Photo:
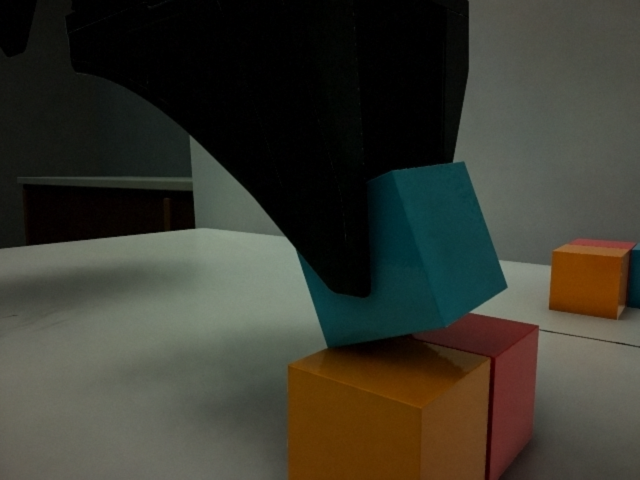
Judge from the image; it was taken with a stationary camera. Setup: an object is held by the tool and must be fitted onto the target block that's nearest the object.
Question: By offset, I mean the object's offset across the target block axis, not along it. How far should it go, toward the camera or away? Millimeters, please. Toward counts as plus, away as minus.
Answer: +14 mm

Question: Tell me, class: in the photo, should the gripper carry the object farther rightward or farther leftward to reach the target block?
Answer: It should carry it farther leftward.

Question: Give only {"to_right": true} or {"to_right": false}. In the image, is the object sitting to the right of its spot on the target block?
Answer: {"to_right": true}

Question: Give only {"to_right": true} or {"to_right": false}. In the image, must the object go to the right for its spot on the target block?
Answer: {"to_right": false}

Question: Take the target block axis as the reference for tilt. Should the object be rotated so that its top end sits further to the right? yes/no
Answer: yes

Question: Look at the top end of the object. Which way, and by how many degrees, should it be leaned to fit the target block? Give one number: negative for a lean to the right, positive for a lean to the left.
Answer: -20°

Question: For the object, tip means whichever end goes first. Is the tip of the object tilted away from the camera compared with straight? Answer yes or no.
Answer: no
